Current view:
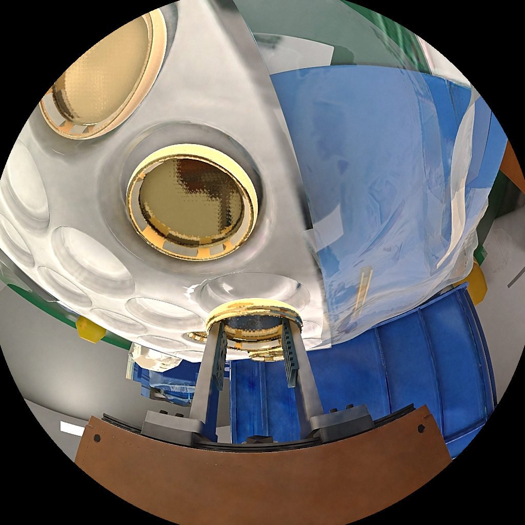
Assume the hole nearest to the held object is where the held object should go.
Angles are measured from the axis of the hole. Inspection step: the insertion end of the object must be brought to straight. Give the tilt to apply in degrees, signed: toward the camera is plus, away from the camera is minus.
8°
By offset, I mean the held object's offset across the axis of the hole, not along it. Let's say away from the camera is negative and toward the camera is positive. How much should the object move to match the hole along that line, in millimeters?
-4.0 mm
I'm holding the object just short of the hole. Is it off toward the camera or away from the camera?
It's off toward the camera.
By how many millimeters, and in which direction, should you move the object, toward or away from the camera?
4.0 mm away from the camera
